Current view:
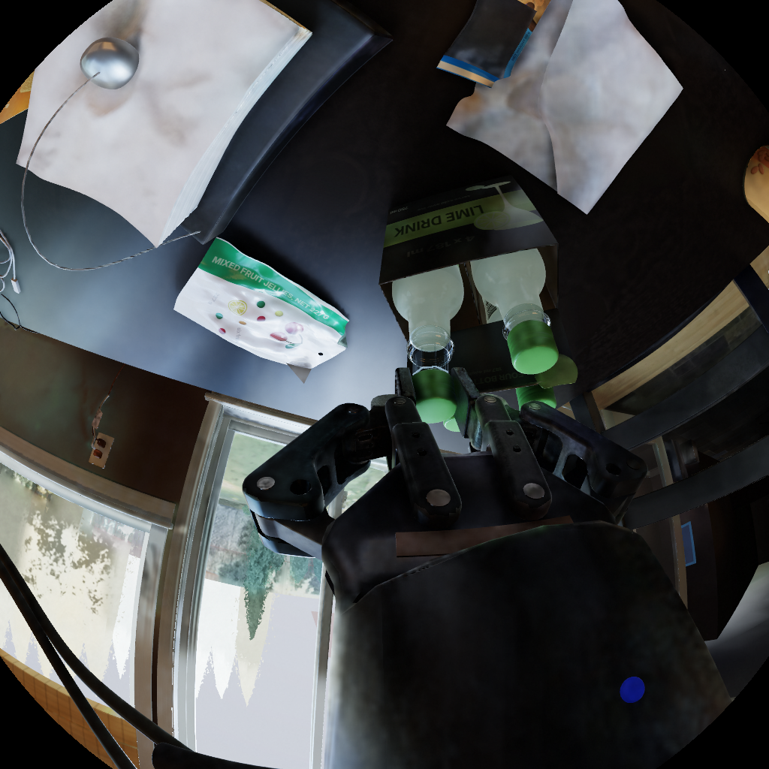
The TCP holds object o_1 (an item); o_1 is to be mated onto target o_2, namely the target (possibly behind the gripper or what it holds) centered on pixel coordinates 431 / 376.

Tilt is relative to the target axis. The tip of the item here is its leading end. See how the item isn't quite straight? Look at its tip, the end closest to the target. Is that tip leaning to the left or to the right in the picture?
Left
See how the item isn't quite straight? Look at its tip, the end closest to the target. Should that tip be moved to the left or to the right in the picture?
Right
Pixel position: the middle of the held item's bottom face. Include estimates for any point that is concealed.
(430, 383)
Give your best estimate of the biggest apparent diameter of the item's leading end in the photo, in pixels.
48 px
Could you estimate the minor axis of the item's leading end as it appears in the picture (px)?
29 px
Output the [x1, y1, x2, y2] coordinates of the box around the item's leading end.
[406, 368, 453, 397]
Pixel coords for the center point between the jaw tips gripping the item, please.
(429, 384)
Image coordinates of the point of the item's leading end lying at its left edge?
(406, 385)
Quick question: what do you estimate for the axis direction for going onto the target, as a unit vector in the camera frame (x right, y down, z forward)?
[0.06, -0.83, 0.55]
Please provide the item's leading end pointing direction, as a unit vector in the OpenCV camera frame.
[-0.01, -0.79, 0.62]
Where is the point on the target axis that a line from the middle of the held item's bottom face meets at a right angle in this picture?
(431, 383)
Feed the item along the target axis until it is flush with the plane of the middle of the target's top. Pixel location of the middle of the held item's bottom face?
(430, 376)
